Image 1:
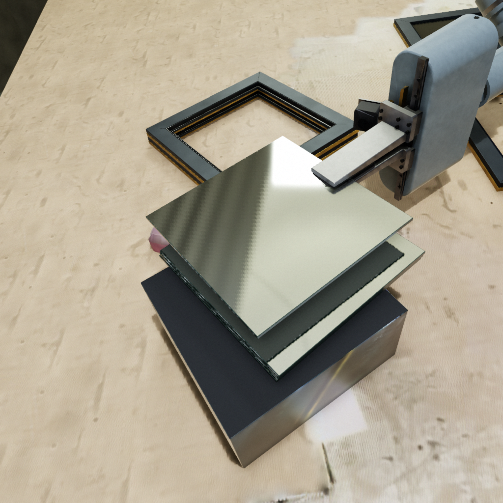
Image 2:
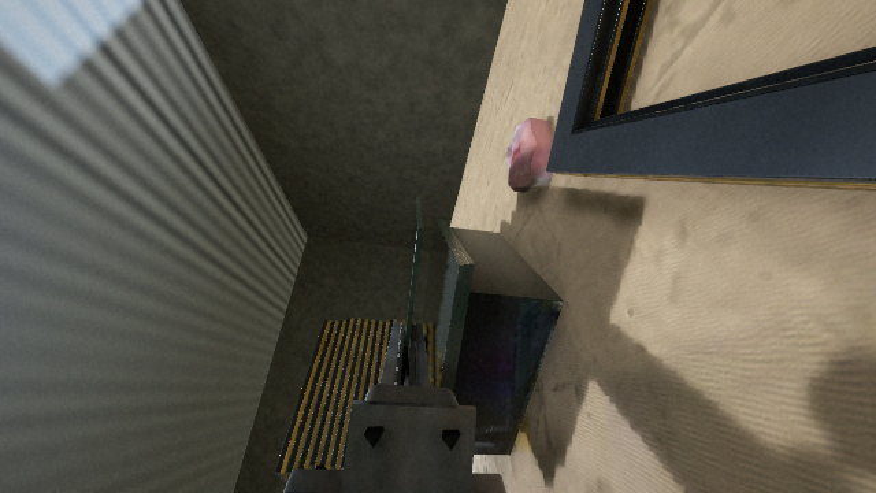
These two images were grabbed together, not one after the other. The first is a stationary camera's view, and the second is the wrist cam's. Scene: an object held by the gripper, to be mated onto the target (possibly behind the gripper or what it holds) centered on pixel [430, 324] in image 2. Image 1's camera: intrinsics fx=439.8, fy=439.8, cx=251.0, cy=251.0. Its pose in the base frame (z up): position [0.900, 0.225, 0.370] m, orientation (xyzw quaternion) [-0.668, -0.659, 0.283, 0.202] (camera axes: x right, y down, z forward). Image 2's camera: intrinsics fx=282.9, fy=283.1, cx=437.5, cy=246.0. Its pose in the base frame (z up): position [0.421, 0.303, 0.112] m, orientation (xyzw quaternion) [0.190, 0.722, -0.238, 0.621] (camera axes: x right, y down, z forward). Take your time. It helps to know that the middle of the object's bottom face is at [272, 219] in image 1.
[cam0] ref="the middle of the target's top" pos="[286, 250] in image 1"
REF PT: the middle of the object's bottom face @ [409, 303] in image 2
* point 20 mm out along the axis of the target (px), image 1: [285, 235]
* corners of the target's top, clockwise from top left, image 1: [159, 250], [291, 165], [426, 251], [278, 377]
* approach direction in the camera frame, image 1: [0.11, 0.64, 0.76]
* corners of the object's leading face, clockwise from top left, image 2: [419, 196], [423, 228], [392, 477], [403, 333]
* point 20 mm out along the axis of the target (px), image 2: [407, 322]
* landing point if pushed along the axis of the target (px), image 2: [433, 305]
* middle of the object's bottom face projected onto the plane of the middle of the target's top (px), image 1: [274, 235]

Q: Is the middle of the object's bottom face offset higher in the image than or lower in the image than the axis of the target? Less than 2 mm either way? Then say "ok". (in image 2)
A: higher

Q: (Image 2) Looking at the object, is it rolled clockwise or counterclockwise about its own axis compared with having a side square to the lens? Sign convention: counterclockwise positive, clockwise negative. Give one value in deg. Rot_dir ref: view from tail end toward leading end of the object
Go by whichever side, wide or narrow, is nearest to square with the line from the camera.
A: -27

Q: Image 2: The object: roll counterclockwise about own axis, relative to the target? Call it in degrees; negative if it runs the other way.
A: -1

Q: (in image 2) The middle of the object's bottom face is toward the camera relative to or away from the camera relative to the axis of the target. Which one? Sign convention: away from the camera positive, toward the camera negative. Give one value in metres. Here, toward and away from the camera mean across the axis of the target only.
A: -0.0129

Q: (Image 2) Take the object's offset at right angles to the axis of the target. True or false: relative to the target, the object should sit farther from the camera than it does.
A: True
